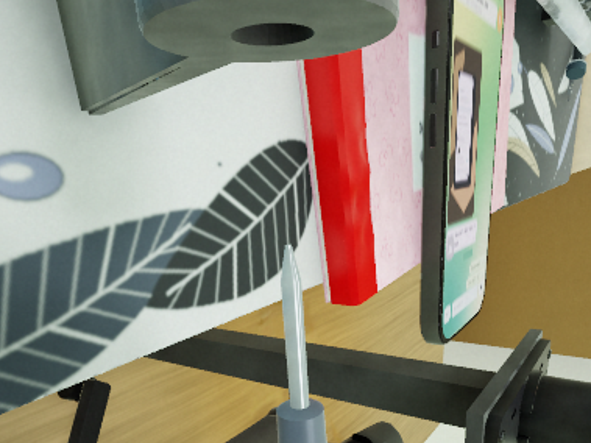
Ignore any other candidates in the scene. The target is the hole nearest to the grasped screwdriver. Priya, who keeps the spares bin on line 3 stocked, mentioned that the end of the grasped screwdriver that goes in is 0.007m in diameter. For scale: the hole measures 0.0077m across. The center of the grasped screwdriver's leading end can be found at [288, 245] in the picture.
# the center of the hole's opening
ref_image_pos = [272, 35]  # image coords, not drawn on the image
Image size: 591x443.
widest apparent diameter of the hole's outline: 84 px
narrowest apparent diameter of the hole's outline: 23 px
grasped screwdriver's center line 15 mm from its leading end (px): [297, 369]
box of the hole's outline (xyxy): [230, 22, 314, 45]
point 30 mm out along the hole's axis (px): [299, 343]
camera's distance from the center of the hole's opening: 5.4 cm
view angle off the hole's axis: 77°
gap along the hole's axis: 19.1 mm
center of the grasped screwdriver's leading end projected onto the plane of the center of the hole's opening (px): [270, 40]
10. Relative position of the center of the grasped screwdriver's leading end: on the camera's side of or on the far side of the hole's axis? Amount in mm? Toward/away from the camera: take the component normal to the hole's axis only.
1.7 mm to the far side
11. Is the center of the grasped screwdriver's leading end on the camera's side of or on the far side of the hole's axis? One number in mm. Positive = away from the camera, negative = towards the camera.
1.7
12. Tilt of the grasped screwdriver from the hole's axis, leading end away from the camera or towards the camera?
towards
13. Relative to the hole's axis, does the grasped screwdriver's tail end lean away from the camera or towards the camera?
away
